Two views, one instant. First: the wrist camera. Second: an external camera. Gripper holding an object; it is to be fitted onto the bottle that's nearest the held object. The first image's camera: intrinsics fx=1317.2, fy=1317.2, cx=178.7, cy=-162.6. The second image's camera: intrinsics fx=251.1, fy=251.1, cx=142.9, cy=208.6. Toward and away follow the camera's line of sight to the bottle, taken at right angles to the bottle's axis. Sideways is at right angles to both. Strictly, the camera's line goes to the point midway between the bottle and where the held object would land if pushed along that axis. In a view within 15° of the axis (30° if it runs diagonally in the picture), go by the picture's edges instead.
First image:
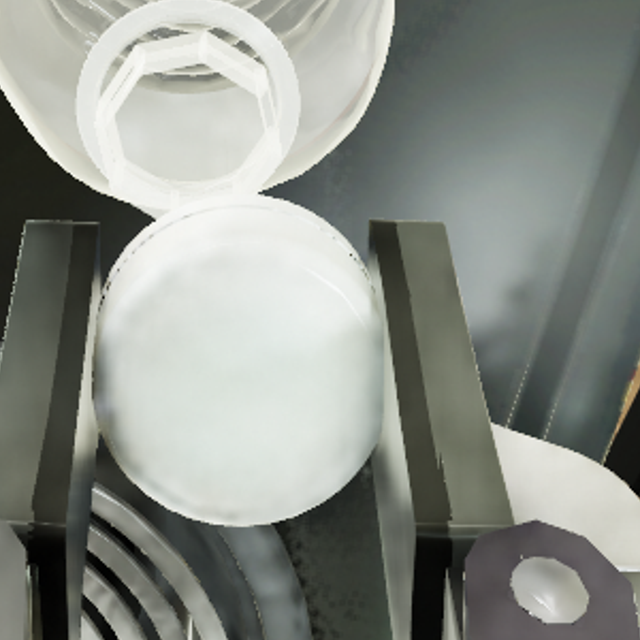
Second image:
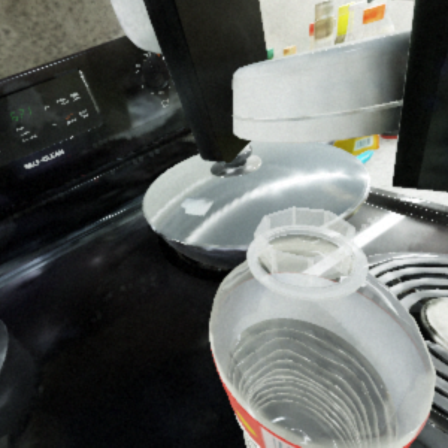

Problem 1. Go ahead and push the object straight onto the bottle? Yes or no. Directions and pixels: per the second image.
No. Tilt the object's tail end 3° left and 8° closer to the camera, pivoting on its leading end. Move the object 2.5 mm left and 7.5 mm farther from the camera. Then push it straight on.
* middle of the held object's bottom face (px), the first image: (237, 331)
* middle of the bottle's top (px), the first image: (189, 141)
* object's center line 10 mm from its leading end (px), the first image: (238, 377)
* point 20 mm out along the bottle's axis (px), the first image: (186, 220)
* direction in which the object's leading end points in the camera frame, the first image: [0.04, -0.05, 1.00]
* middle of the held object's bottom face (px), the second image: (317, 122)
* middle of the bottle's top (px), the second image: (301, 230)
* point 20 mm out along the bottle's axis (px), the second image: (301, 162)
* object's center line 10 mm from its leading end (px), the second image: (322, 59)
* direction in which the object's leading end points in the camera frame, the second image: [0.21, 0.89, 0.41]
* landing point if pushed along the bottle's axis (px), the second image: (313, 250)
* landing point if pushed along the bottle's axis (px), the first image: (232, 186)
